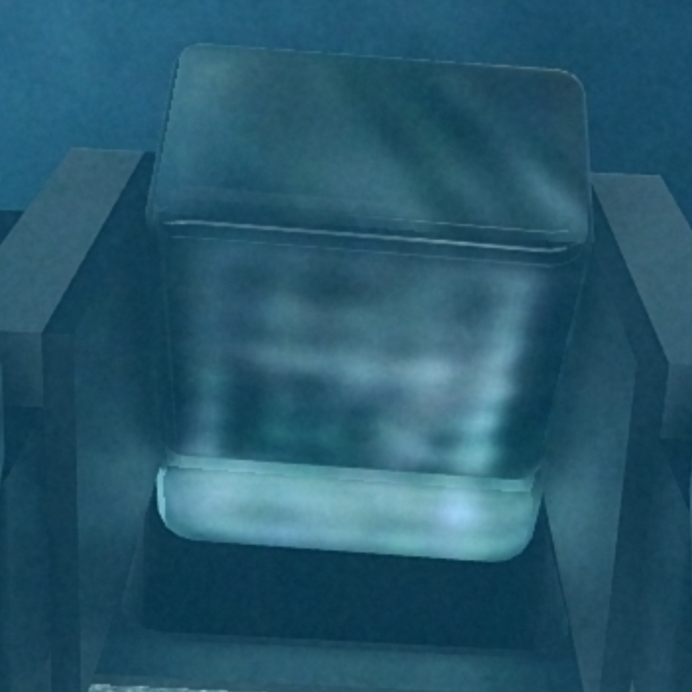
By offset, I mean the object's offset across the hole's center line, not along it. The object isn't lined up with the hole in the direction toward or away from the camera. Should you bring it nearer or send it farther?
Nearer

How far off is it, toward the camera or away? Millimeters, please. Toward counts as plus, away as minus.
-4.2 mm

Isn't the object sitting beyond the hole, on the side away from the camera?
Yes

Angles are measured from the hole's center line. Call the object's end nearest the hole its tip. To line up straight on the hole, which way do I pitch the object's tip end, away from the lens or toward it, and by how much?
Toward the lens, 29°

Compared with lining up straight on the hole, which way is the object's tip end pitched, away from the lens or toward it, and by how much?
Away from the lens, 29°

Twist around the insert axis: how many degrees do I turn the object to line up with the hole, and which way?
2°, counterclockwise

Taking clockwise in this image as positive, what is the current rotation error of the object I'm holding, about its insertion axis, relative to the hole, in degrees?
+2°

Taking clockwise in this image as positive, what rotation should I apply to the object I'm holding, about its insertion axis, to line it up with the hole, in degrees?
-2°
